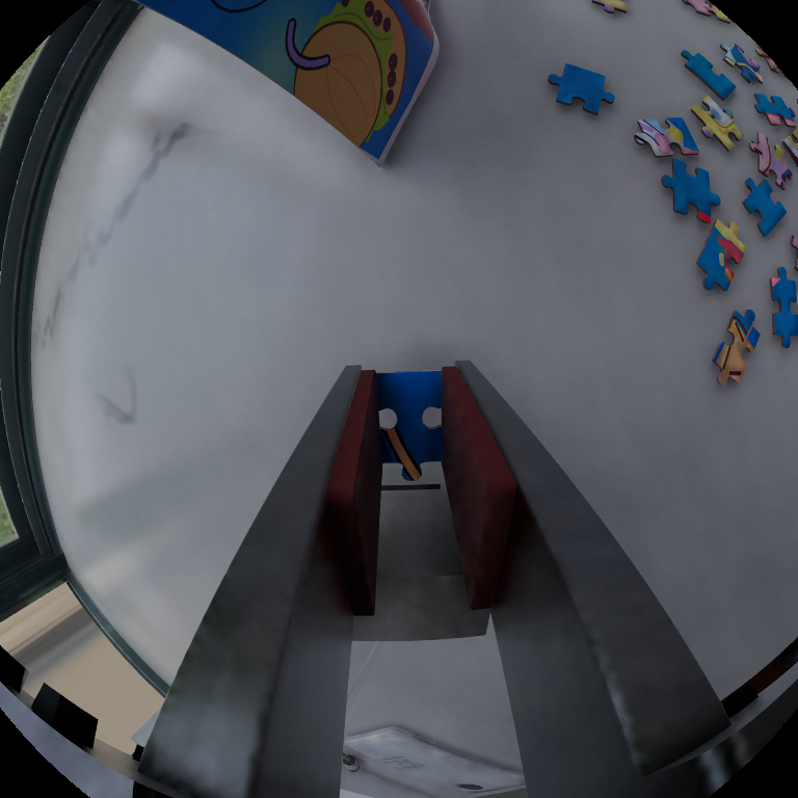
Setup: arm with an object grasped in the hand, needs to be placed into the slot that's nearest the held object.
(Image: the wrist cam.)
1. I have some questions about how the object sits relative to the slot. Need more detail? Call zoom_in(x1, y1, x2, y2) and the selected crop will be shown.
zoom_in(310, 370, 540, 600)
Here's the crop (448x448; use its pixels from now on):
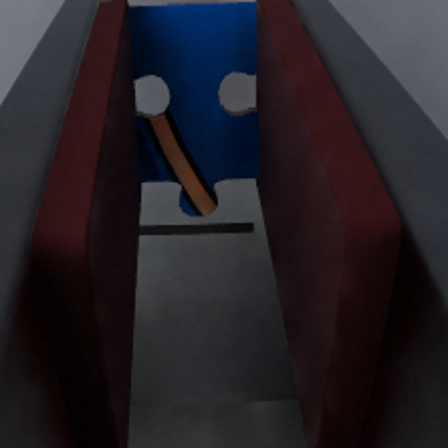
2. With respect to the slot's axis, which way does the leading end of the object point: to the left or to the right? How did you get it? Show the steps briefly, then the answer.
Leading end at [198, 214]
20 mm back along its center line: [192, 47]
If it were straight, that would be at [197, 46]
The difference has a component of 4.9 px to the left
At about 9.18 px/mm, that's 4.9 / 9.18 = 0.5 mm
Its back end leans asin(0.5 / 20) = 1° that way, so its leading end points to the right
Answer: right
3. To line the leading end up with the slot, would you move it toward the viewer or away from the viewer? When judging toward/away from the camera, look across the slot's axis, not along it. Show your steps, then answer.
Leading end at [198, 214], slot at [195, 229]
Gap along the axis ≈ 7.5 mm
Pushed straight in, it lands at [199, 269]
Its miss has a component of 39.8 px toward the viewer
Scale that way ≈ 3.71 px/mm
Offset = 39.8 / 3.71 = 10.7 mm
Answer: away
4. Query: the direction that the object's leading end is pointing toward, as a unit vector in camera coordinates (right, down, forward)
[0.05, 0.97, 0.22]
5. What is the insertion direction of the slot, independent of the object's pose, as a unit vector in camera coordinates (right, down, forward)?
[0.02, 0.98, 0.22]
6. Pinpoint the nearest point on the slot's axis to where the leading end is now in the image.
[195, 178]
